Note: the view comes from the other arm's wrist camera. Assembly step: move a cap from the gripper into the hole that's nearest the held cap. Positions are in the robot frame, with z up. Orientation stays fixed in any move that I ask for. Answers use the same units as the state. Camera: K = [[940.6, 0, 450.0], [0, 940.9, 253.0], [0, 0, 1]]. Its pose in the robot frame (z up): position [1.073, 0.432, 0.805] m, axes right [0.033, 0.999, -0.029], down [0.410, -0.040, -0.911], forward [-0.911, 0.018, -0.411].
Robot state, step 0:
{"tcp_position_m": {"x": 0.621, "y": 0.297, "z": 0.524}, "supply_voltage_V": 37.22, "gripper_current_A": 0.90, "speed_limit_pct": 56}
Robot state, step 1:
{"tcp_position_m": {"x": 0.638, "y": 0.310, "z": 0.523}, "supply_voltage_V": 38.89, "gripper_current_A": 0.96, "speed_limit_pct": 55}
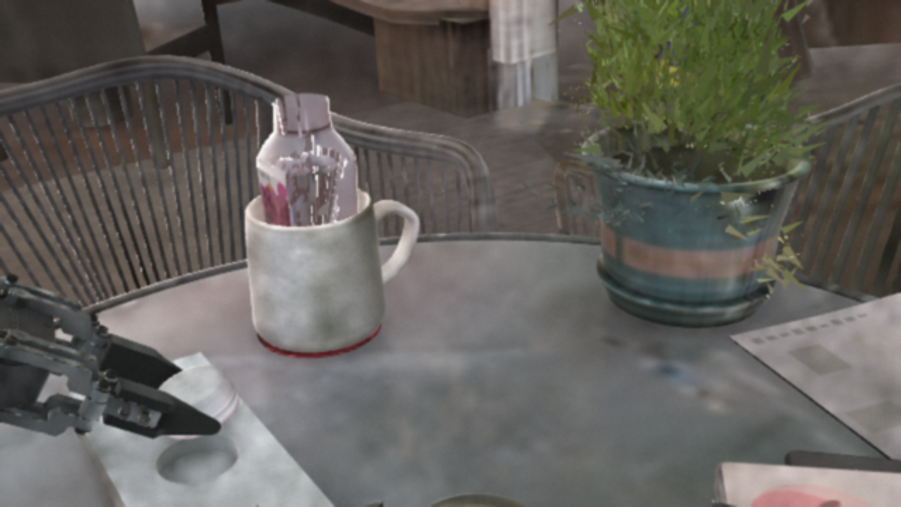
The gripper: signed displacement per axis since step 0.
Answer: {"x": 0.017, "y": 0.013, "z": -0.001}
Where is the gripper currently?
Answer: {"x": 0.638, "y": 0.310, "z": 0.523}
